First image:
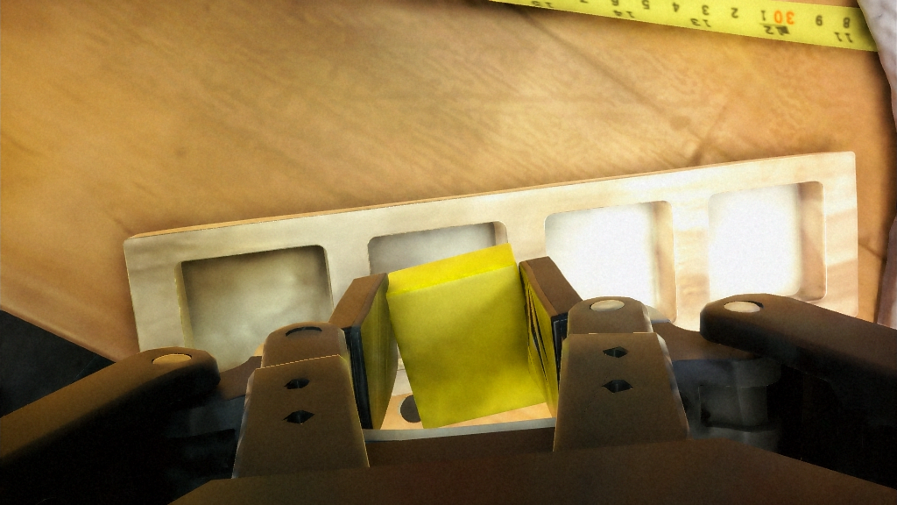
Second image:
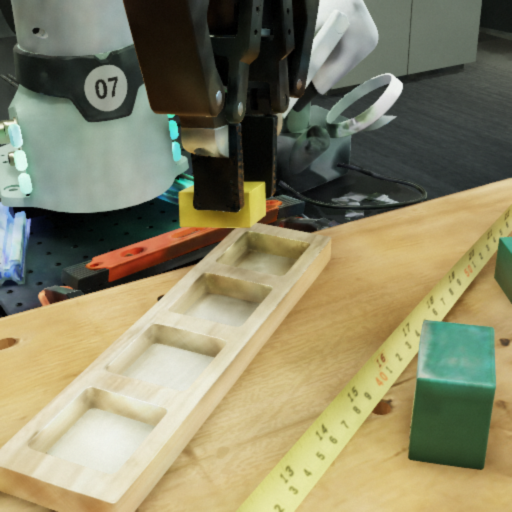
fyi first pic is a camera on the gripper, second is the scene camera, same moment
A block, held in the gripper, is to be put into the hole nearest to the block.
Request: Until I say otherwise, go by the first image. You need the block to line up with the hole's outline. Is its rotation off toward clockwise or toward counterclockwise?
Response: It's off toward counterclockwise.

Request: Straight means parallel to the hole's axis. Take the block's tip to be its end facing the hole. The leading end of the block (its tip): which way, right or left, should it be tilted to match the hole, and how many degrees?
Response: Left, 11°

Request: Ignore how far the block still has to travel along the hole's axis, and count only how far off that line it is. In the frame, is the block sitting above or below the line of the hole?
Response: Above

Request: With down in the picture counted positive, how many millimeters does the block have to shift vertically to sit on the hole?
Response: 2.0 mm

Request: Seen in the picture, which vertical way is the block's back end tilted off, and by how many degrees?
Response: Down, 8°

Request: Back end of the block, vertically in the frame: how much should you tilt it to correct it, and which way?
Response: 8°, up

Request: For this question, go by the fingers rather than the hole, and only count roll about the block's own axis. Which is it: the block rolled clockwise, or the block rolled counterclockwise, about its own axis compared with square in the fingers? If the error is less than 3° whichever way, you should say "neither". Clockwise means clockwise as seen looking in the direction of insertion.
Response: Counterclockwise
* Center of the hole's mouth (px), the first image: (443, 295)
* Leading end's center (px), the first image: (467, 322)
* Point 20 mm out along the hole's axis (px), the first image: (458, 311)
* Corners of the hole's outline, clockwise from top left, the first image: (365, 237), (504, 219), (517, 349), (382, 372)
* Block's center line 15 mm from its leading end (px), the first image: (469, 349)
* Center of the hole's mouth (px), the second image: (221, 298)
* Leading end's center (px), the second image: (224, 221)
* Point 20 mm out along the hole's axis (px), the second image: (219, 260)
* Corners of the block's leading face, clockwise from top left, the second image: (179, 227), (199, 215), (266, 215), (250, 228)
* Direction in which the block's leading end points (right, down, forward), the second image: [0.04, 0.97, 0.24]
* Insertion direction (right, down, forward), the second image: [0.02, 0.89, 0.46]
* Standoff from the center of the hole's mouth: 39.5 mm
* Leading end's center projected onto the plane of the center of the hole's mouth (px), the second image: (227, 297)
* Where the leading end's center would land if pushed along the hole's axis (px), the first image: (435, 288)
